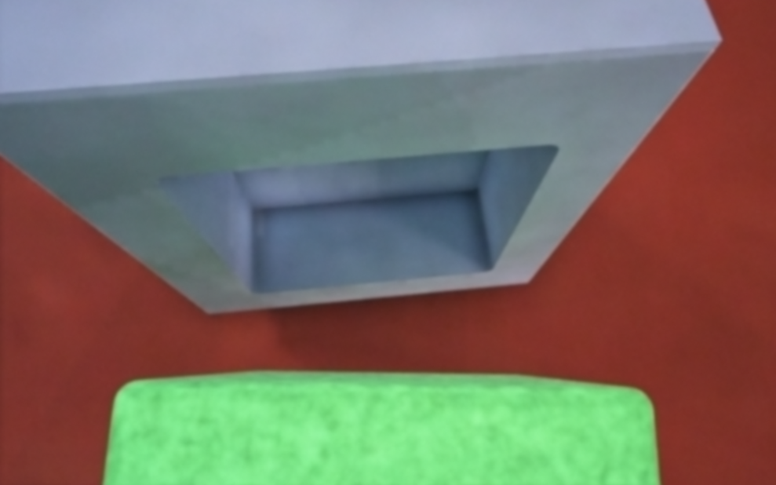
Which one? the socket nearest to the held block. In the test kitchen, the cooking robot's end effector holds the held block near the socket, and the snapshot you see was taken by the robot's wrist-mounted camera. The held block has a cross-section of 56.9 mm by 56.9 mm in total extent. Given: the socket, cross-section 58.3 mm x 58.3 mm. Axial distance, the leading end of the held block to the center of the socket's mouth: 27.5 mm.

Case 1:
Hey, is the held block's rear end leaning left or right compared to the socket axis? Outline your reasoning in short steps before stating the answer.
Leading end at (387, 377)
10 mm back along its center line: (386, 445)
If it were straight, that would be at (394, 445)
The difference has a component of 7.7 px left
At about 6.67 px/mm, that's 7.7 / 6.67 = 1.2 mm
Its rear end leans asin(1.2 / 10) = 7° that way, so its leading end points right
So: left

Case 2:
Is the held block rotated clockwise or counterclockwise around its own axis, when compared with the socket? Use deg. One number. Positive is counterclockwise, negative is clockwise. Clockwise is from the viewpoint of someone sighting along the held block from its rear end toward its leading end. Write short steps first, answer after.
Across its leading end, its midline runs from (205, 374) to (568, 379)
Matched to the socket, that would run from (204, 374) to (567, 379)
So it's rolled about 0°
So: 0

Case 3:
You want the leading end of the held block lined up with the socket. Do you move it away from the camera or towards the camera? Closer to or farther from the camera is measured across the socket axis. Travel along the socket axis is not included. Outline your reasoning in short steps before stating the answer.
Leading end at (387, 377), socket at (369, 237)
Gap along the axis ≈ 27.5 mm
Pushed straight in, it lands at (372, 216)
Its miss has a component of 20.6 px towards the camera
Scale that way ≈ 2.15 px/mm
Offset = 20.6 / 2.15 = 9.6 mm
So: away

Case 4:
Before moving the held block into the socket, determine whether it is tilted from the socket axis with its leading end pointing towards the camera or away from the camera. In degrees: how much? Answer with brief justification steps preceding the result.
If it were straight, the held block would be seen about 83° from end-on
It's seen about 92° from end-on
Its rear end leans 92 - 83 = 9° away from the camera, so its leading end points towards the camera
So: 9° towards
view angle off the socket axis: 68°
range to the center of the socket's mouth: 10.2 cm
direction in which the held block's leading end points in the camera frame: [0.01, -0.97, 0.23]
